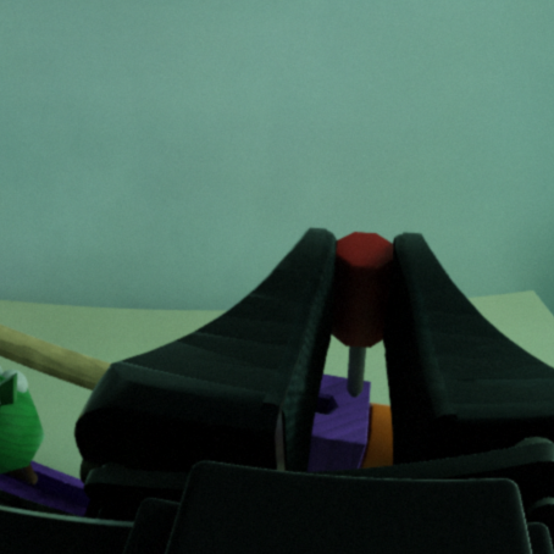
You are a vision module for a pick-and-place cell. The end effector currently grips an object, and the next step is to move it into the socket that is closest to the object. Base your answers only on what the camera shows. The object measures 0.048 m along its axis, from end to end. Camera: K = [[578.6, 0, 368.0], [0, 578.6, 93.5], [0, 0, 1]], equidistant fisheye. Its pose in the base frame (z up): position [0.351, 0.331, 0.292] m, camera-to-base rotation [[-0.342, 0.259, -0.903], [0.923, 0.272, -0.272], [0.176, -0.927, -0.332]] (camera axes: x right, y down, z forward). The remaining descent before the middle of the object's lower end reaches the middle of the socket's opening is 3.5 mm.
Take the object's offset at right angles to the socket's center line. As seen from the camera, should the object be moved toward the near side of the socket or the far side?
near
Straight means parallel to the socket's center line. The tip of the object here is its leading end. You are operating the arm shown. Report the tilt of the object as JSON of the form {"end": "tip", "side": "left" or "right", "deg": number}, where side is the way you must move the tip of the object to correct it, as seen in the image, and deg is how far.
{"end": "tip", "side": "left", "deg": 7}
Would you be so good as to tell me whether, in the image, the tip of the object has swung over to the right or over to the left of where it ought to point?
It has swung 7° over to the right.
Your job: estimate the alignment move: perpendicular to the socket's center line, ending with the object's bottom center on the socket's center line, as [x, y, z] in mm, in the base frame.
[4.1, -6.6, 0.0]
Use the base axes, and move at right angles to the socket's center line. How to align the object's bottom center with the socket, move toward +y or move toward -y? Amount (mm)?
7 mm -y
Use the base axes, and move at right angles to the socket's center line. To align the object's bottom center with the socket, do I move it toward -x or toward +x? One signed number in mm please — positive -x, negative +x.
-4
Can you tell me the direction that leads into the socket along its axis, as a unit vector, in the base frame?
[0.00, 0.00, -1.00]
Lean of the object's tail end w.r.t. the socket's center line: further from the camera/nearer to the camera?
Nearer
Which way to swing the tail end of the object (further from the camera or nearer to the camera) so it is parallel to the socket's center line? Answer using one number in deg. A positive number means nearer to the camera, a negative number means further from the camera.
-2
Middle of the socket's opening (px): [322, 403]
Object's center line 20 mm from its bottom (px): [358, 341]
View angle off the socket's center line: 40°
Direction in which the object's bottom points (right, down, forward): [-0.06, 0.93, 0.36]
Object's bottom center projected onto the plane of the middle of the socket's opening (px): [352, 403]
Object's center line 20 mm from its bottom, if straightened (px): [368, 341]
